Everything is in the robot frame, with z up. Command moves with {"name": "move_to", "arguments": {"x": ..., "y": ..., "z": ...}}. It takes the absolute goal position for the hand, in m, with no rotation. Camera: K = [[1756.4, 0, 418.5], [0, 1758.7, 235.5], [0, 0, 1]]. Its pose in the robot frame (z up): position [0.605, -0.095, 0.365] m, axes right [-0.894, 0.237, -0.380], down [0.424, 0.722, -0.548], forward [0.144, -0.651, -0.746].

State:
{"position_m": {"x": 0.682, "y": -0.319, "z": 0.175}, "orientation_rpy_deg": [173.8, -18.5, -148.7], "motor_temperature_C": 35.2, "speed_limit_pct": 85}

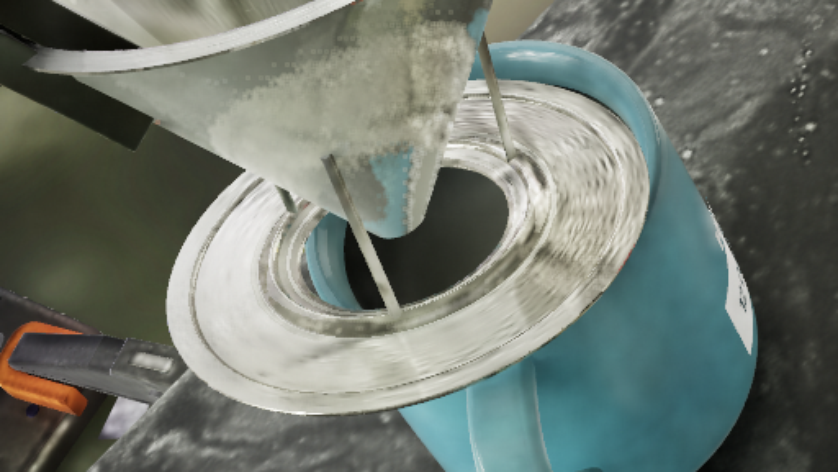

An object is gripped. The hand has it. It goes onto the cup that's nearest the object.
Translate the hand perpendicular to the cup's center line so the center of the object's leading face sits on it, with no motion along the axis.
{"name": "move_to", "arguments": {"x": 0.668, "y": -0.341, "z": 0.175}}
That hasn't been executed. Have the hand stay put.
{"name": "move_to", "arguments": {"x": 0.682, "y": -0.319, "z": 0.175}}
